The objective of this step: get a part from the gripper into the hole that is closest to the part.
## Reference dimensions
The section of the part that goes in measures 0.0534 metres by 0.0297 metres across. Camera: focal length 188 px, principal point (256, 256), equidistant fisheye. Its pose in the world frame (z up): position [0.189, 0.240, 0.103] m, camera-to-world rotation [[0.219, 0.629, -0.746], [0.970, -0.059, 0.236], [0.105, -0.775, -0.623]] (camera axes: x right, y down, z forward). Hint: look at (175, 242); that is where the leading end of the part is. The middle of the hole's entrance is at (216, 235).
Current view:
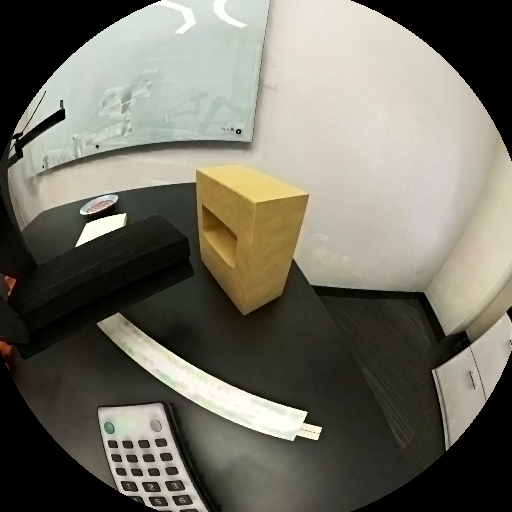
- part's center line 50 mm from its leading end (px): (106, 271)
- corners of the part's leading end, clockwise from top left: (159, 212), (189, 236), (197, 280), (166, 246)
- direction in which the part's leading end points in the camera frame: [0.72, -0.36, 0.59]
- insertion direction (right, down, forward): [0.80, -0.31, 0.52]

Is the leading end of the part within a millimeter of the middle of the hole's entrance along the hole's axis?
no
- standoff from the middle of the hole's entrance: 33.7 mm
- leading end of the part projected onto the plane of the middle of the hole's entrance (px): (219, 229)
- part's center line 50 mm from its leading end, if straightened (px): (105, 266)

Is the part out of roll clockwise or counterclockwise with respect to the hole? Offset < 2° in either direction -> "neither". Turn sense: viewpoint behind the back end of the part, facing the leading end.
counterclockwise

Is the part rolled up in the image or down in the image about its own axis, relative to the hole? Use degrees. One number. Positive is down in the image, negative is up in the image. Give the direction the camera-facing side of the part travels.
-6.8

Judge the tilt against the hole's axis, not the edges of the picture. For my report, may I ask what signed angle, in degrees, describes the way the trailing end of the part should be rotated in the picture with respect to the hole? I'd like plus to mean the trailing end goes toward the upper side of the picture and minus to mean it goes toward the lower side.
+3.3°

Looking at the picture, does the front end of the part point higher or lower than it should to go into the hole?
higher

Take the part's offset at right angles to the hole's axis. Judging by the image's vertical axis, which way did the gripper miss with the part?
Up

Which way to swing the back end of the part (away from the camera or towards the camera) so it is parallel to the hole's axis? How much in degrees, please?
away, 5.8°

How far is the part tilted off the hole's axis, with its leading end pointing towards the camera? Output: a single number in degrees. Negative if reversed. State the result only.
-5.8

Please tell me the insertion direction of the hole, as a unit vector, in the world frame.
[-0.41, 0.91, 0.00]

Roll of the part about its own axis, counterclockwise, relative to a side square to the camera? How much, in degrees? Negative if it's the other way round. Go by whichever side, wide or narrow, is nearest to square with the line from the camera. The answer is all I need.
-28.1

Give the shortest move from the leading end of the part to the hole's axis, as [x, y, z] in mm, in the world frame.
[-4.5, -2.0, -7.8]

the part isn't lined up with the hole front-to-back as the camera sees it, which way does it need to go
back, away from the camera

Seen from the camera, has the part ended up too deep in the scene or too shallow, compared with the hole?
Too shallow

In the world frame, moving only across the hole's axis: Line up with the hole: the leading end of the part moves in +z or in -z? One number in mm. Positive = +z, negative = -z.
-7.8
